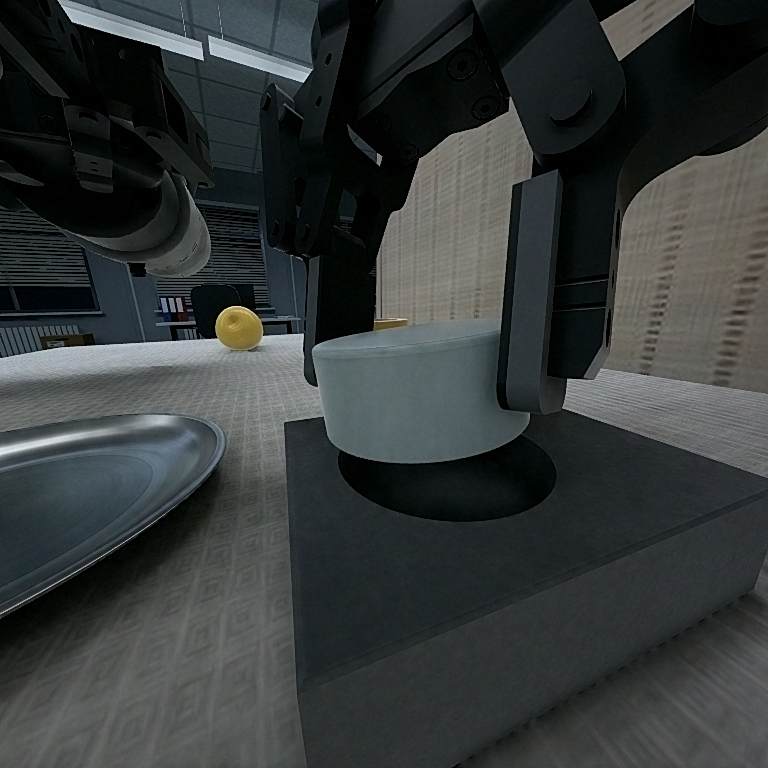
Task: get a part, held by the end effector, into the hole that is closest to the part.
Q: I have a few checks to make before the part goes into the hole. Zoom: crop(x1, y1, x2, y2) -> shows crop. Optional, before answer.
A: crop(260, 220, 660, 620)
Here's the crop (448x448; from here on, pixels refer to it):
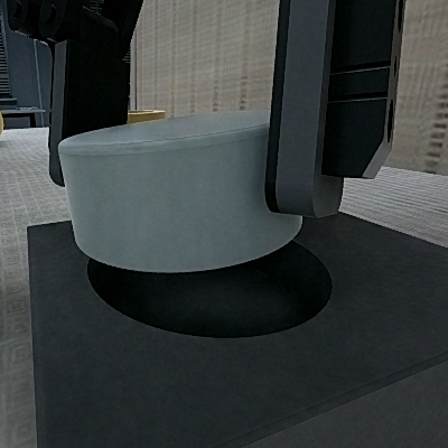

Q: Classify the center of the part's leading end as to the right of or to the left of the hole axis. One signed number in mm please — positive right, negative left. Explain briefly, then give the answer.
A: Lower end at [182, 217], hole at [201, 258]
Gap along the axis ≈ 9.0 mm
Pushed straight in, it lands at [182, 251]
Its miss has a component of 19.2 px left
Scale that way ≈ 4.19 px/mm
Offset = 19.2 / 4.19 = 4.6 mm
So: -4.6

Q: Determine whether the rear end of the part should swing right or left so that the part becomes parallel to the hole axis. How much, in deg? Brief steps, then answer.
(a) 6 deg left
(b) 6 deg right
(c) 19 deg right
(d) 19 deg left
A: Lower end at [182, 217]
20 mm back along its center line: [174, 134]
If it were straight, that would be at [183, 133]
The difference has a component of 9.0 px left
At about 4.46 px/mm, that's 9.0 / 4.46 = 2.0 mm
Its rear end leans asin(2.0 / 20) = 6° that way, so its lower end points right
So: b

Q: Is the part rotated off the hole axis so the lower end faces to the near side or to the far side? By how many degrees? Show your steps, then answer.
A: Lower end at [182, 217]
20 mm back along its center line: [174, 134]
If it were straight, that would be at [183, 133]
The difference has a component of 0.2 px to the near side
At about 0.51 px/mm, that's 0.2 / 0.51 = 0.4 mm
Its rear end leans asin(0.4 / 20) = 1° that way, so its lower end points to the far side
So: Far side, 1 deg

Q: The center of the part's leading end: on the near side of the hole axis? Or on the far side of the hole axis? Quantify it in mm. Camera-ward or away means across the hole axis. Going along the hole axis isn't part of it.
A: Far side, 3.2 mm
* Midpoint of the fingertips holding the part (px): [171, 178]
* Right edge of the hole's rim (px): [323, 264]
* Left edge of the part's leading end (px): [81, 223]
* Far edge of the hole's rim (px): [199, 218]
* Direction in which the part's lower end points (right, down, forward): [0.13, 0.96, 0.25]
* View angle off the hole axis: 63 deg
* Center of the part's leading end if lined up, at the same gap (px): [202, 222]
